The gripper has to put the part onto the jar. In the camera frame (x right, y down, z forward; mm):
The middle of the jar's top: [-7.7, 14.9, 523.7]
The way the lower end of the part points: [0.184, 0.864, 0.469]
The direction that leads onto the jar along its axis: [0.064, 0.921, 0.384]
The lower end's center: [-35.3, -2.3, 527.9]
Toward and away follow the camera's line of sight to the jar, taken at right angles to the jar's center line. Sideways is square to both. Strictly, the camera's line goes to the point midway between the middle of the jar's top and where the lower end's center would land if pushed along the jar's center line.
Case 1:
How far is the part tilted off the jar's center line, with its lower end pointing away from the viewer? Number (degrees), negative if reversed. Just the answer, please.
+5

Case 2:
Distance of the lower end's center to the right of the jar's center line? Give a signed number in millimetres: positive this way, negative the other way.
-25.8

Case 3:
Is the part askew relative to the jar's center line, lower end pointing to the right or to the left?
right

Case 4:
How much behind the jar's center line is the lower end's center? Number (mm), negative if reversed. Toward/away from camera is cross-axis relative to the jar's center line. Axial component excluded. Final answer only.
+12.4
